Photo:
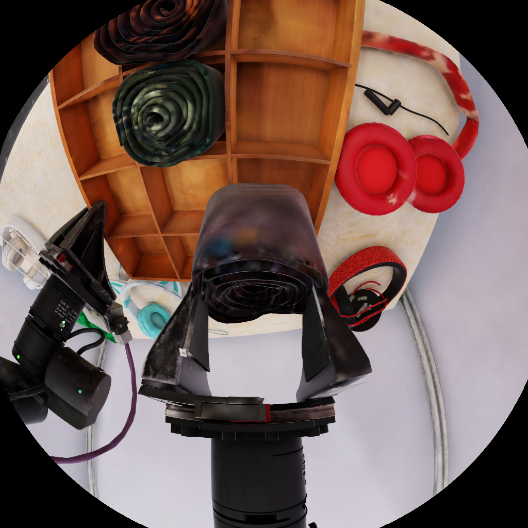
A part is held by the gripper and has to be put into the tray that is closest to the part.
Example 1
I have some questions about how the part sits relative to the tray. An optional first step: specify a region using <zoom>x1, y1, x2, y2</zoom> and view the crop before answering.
<zoom>120, 100, 330, 310</zoom>
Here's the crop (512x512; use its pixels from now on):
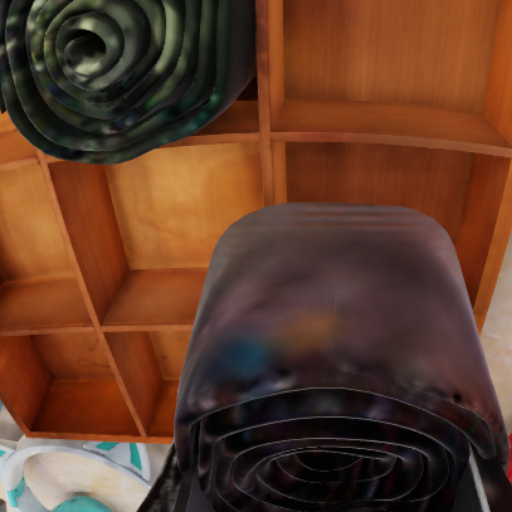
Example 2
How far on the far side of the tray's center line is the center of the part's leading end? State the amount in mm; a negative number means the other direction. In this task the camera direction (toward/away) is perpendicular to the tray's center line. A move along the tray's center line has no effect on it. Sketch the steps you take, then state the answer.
Leading end at (332, 303), tray at (384, 245)
Gap along the axis ≈ 25.2 mm
Pushed straight in, it lands at (332, 262)
Its miss has a component of 13.3 px farther from the camera
Scale that way ≈ 2.2 px/mm
Offset = 13.3 / 2.2 = 6.0 mm
Answer: 6.0
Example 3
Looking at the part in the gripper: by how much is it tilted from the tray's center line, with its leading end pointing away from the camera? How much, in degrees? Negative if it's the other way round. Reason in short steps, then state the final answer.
If it were straight, the part would be seen about 38° from end-on
It's seen about 44° from end-on
Its tail end leans 44 - 38 = 6° farther from the camera, so its leading end points closer to the camera
Answer: -6
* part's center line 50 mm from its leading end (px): (334, 428)
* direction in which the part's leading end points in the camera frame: [-0.03, -0.82, 0.57]
